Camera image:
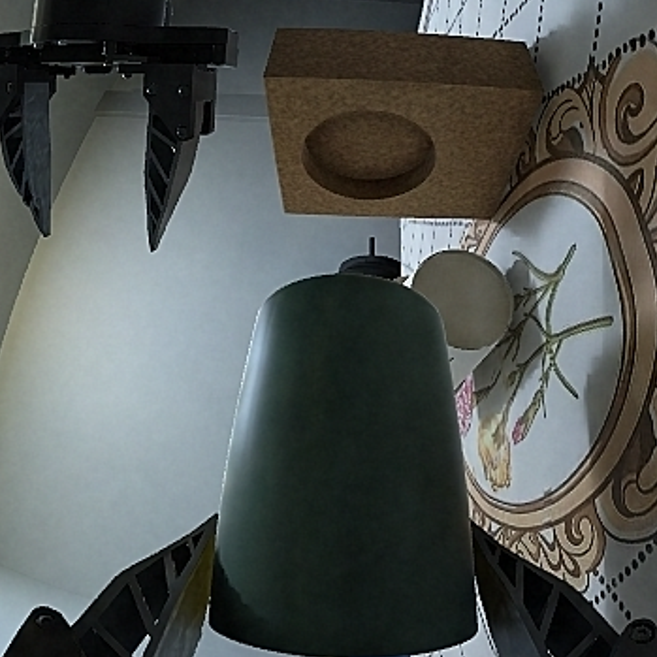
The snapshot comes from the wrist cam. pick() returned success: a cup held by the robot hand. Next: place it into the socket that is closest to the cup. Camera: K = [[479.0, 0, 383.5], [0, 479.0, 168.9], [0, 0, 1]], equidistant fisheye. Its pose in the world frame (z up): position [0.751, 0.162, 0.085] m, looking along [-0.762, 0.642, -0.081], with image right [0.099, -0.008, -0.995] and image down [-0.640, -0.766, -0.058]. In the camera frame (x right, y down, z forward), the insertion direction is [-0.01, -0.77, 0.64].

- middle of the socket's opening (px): (368, 159)
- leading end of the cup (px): (350, 312)
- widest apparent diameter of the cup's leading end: 159 px
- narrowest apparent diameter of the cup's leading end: 75 px
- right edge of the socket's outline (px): (435, 161)
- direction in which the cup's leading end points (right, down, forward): [-0.01, -0.70, 0.71]
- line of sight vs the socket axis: 49°
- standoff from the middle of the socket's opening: 86.1 mm
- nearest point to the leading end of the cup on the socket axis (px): (366, 331)
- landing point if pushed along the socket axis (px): (356, 132)
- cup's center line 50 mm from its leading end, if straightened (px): (347, 457)
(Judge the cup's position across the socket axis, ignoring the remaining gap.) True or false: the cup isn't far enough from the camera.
True
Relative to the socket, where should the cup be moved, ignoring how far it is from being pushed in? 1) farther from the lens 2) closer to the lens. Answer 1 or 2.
1
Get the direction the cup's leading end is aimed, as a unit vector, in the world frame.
[-0.09, 1.00, -0.01]
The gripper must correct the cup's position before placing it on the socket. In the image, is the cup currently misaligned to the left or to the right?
To the left
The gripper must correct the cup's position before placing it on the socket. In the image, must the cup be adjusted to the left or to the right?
To the right
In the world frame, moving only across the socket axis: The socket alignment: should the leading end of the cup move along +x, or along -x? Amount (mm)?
-x, 18.0 mm
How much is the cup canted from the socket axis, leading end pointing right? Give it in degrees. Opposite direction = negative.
0
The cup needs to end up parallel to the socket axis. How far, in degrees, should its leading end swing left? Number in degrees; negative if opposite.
0
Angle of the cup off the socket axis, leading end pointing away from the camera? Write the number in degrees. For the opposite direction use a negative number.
5
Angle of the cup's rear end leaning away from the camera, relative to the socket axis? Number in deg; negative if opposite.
-5
